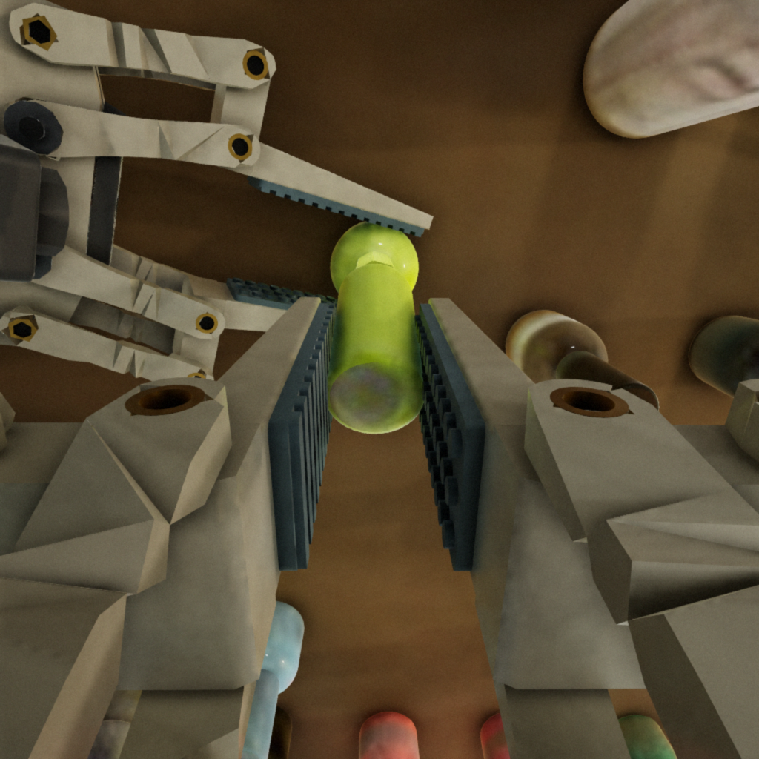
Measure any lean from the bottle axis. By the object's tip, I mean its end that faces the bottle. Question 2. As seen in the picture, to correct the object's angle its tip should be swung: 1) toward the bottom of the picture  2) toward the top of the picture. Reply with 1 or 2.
1
